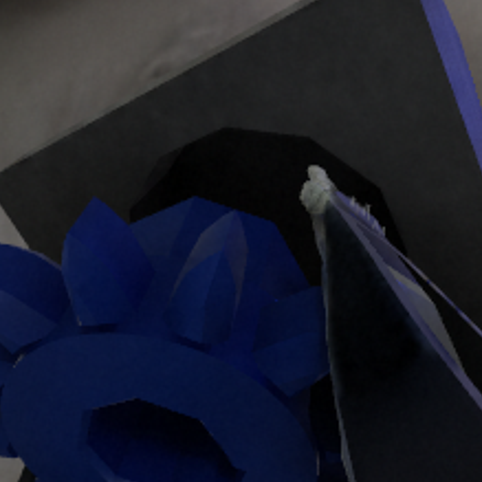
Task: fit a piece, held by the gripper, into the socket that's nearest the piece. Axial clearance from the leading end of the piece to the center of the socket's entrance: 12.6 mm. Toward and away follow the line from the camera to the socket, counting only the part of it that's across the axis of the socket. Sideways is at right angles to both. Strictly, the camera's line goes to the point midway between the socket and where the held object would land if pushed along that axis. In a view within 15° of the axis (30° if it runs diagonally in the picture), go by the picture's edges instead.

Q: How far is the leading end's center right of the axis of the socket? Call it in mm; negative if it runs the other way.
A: -5.1
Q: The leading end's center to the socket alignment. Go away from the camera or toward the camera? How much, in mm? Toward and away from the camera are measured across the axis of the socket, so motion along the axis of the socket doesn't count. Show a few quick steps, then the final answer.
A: Leading end at (209, 282), socket at (257, 266)
Gap along the axis ≈ 12.6 mm
Pushed straight in, it lands at (235, 239)
Its miss has a component of 12.2 px toward the camera
Scale that way ≈ 5.14 px/mm
Offset = 12.2 / 5.14 = 2.4 mm
Answer: 2.4 mm away
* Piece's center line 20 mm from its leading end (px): (175, 384)
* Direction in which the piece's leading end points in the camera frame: [0.23, -0.59, 0.78]
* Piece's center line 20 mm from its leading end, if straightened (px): (153, 373)
